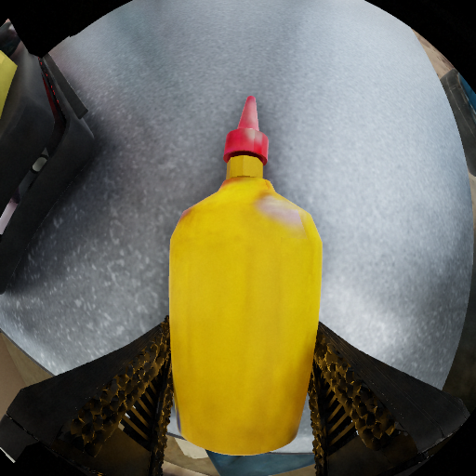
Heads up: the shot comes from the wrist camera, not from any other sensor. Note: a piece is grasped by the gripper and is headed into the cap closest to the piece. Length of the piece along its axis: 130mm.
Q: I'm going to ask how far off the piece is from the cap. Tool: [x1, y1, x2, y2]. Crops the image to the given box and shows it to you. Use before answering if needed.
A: [150, 130, 310, 290]
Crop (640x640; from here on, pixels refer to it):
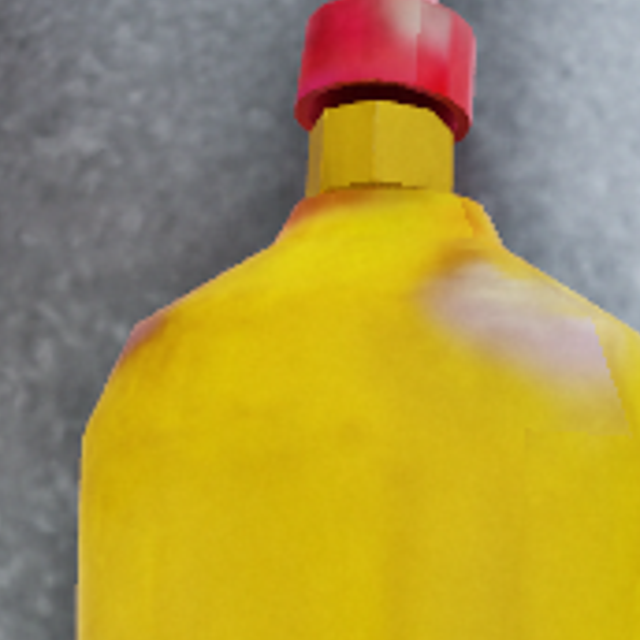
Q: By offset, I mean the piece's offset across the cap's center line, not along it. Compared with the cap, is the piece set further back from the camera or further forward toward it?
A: Further forward
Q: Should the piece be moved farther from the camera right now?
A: Yes
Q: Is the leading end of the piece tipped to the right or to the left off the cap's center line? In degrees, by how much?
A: left, 4°
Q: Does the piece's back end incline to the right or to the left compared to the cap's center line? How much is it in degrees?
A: right, 4°
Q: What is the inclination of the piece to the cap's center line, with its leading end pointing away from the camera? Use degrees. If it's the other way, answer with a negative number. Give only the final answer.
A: 1
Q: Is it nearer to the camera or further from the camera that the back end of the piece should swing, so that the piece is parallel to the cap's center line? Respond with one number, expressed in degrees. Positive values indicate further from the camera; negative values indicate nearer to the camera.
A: 1
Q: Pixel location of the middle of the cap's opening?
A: (382, 118)
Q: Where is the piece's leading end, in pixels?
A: (380, 132)
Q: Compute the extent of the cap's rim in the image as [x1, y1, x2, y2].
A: [307, 82, 456, 149]
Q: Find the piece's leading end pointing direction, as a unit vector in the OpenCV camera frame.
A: [0.04, -0.99, 0.12]
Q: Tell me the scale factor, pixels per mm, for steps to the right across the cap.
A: 9.0
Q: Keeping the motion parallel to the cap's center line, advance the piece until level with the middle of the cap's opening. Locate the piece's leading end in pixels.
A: (383, 110)
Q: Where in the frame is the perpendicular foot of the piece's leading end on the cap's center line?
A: (379, 140)
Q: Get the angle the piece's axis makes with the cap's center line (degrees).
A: 4°
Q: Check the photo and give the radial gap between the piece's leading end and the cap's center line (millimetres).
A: 2 mm
